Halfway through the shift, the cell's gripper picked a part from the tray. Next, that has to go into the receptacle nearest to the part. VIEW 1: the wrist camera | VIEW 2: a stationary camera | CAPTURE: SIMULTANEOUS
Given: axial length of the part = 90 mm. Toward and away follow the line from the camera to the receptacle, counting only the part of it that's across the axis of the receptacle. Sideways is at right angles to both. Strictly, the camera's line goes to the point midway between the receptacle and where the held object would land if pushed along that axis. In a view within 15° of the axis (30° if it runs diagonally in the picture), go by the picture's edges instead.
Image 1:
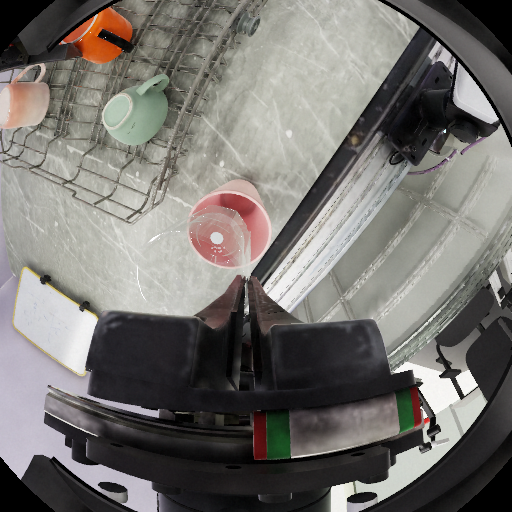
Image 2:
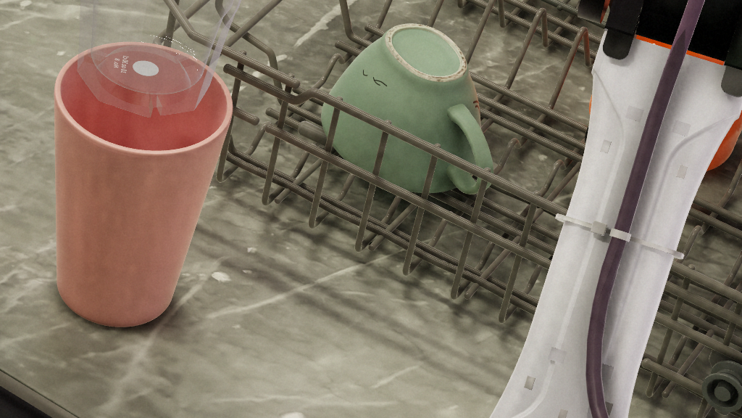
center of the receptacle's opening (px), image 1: (228, 232)
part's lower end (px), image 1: (218, 235)
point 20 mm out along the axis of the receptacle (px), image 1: (225, 241)
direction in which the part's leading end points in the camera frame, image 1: [0.08, -0.47, 0.88]
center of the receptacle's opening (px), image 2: (144, 96)
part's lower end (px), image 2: (143, 78)
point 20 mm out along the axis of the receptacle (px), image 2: (149, 64)
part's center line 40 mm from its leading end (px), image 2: (157, 11)
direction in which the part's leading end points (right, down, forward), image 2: [-0.21, 0.79, 0.58]
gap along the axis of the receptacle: 3.2 mm
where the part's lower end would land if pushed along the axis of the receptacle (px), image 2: (142, 83)
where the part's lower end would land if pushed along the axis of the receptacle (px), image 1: (218, 234)

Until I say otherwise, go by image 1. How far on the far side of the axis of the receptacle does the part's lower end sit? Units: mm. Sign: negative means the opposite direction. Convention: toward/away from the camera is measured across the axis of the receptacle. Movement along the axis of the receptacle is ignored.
5.1

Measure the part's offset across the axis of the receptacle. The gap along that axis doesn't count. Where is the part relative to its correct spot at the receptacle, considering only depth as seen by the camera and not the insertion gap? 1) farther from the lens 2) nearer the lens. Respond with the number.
1

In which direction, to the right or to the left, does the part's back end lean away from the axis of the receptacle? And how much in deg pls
left, 4°

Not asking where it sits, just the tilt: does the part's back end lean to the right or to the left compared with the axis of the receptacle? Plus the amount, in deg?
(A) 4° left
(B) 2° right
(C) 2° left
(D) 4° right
A
